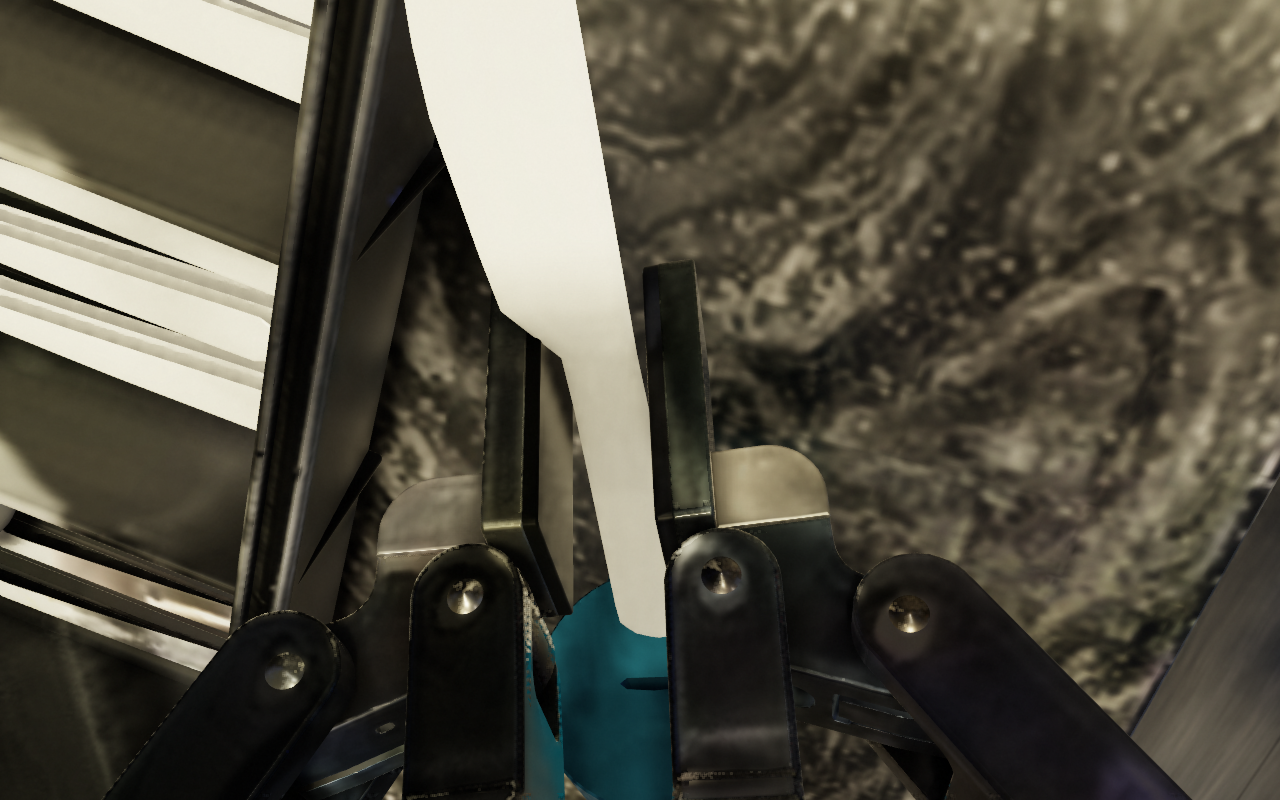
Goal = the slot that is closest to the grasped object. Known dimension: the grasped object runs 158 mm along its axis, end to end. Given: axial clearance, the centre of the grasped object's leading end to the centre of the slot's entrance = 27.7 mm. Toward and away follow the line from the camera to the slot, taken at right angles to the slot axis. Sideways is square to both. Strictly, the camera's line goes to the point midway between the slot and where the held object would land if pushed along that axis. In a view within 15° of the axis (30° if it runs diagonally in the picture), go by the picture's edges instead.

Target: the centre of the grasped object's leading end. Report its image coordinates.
(660, 633)

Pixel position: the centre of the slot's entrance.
(655, 683)

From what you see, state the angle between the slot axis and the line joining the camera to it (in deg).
18

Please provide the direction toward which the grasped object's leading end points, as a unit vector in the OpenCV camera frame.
[0.13, 0.58, 0.81]

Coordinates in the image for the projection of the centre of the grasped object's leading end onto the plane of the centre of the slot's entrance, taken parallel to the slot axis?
(677, 680)

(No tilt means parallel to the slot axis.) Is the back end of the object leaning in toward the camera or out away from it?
away

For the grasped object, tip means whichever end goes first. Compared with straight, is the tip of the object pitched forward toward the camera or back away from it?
The tip is pitched forward toward the camera.

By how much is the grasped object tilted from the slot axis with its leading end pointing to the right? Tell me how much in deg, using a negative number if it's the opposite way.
-3

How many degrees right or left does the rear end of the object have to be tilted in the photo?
3° left.

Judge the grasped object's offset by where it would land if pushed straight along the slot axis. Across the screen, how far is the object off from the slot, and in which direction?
4.2 mm to the right

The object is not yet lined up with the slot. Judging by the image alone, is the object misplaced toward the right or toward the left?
Toward the right

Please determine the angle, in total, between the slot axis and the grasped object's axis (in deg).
6
